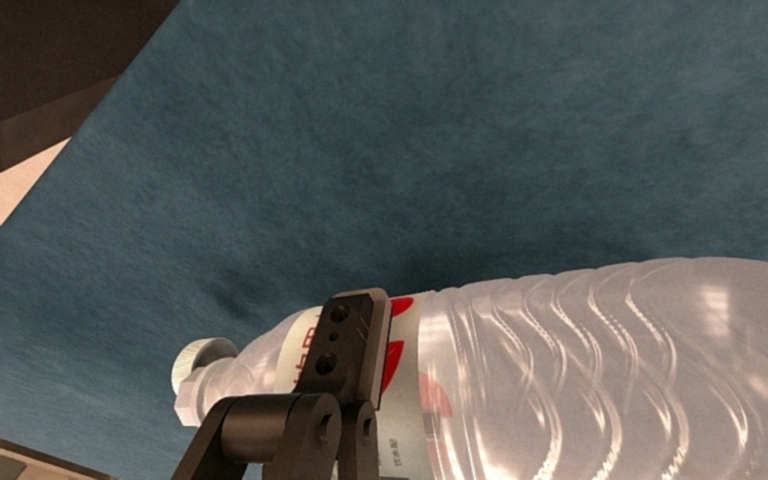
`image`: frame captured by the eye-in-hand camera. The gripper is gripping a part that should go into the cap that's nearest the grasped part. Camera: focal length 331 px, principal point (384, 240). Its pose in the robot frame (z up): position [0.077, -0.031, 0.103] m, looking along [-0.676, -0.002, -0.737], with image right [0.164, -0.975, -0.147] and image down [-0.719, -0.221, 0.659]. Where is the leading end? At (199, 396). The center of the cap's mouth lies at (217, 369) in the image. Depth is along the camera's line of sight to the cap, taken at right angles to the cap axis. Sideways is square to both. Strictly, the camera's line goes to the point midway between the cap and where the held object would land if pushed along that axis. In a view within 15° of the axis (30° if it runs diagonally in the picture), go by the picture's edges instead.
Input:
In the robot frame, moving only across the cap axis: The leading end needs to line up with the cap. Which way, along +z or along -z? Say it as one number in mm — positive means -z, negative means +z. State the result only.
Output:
15
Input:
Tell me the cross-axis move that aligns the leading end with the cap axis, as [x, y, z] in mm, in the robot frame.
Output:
[-3.2, -1.7, -15.4]
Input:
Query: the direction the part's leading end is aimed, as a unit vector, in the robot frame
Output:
[-0.50, 0.87, 0.03]
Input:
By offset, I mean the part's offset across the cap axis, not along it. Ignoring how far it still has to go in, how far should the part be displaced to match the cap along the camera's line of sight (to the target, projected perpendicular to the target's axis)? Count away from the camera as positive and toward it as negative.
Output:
+10 mm
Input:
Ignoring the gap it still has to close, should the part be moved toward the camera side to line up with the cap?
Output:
No
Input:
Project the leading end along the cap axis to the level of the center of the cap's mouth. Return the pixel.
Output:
(196, 396)
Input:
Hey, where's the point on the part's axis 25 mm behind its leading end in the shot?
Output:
(241, 394)
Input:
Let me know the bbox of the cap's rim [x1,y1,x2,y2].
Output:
[193, 341, 237, 399]
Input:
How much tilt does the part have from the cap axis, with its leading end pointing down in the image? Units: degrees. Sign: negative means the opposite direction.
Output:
2
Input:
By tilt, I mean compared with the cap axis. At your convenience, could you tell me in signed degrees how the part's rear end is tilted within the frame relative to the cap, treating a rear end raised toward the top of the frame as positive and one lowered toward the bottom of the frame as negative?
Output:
+2°
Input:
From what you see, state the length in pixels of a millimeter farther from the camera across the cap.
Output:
1.5
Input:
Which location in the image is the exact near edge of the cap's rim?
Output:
(194, 368)
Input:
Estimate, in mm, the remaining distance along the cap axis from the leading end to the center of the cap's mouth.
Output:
2 mm
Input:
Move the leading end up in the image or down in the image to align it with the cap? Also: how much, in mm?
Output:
12 mm up
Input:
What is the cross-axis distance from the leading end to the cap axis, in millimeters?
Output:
16
